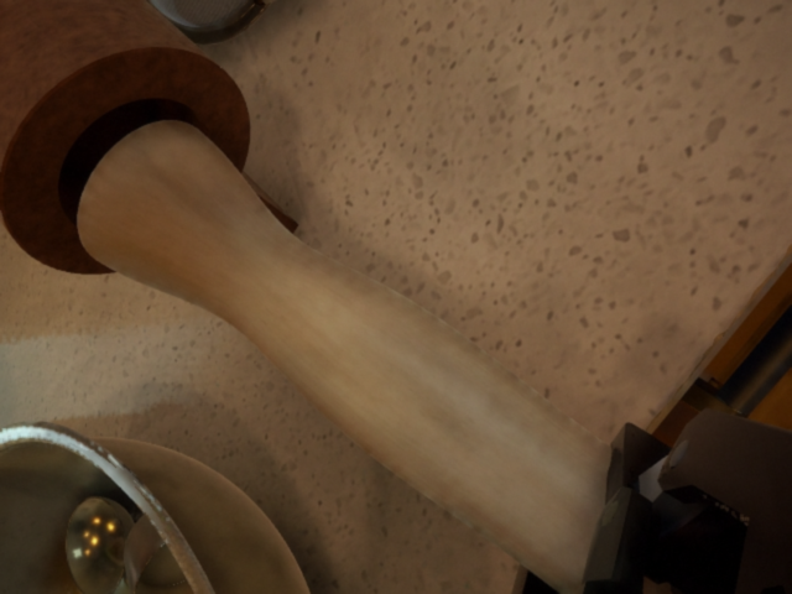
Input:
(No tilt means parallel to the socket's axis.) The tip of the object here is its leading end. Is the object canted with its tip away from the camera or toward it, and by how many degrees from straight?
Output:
Tip toward the camera, 7°
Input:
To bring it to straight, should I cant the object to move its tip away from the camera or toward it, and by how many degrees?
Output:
Tip away from the camera, 7°
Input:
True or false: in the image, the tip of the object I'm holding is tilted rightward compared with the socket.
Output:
False
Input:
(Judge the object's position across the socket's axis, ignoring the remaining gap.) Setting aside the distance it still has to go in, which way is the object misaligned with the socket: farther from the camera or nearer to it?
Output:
Nearer
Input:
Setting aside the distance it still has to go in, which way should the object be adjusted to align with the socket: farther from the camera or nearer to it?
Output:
Farther
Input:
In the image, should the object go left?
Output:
No
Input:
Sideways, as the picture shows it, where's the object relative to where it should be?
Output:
Too far left
